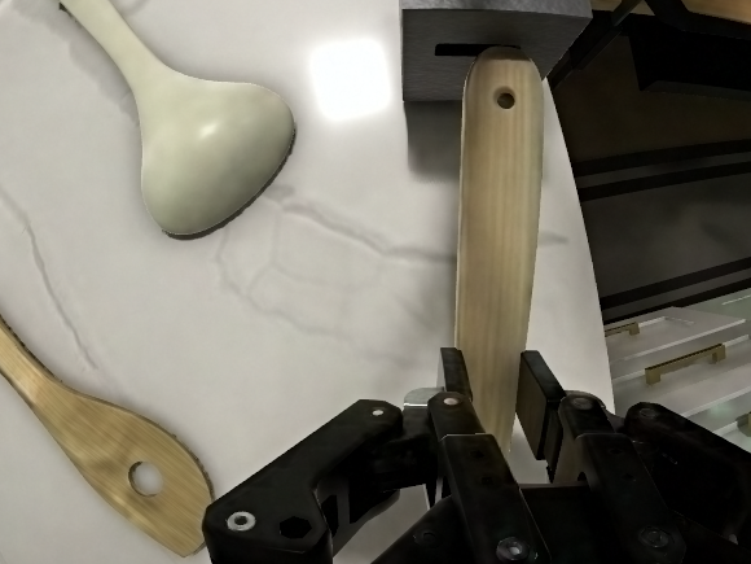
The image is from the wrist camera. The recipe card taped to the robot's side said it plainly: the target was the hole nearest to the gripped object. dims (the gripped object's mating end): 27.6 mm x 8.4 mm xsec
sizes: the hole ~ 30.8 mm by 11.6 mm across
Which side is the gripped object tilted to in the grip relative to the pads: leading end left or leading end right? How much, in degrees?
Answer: 1.5 deg right
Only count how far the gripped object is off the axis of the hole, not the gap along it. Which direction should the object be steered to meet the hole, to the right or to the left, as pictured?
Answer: It should be steered to the left.
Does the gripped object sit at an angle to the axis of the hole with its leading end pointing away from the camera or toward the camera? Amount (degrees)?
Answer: 0.7 deg toward
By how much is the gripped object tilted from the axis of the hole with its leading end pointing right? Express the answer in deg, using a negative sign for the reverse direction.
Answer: 6.4
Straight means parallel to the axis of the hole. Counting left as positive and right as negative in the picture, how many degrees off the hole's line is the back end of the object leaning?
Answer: 6.4°
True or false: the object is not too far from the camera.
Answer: True
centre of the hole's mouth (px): (477, 50)
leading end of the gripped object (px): (505, 49)
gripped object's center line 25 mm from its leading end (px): (502, 114)
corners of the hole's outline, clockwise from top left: (436, 43), (522, 45), (515, 57), (434, 56)
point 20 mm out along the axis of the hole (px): (481, 100)
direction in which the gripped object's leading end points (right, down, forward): [0.07, -0.98, -0.16]
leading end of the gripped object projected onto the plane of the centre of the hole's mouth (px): (504, 43)
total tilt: 6.4 deg
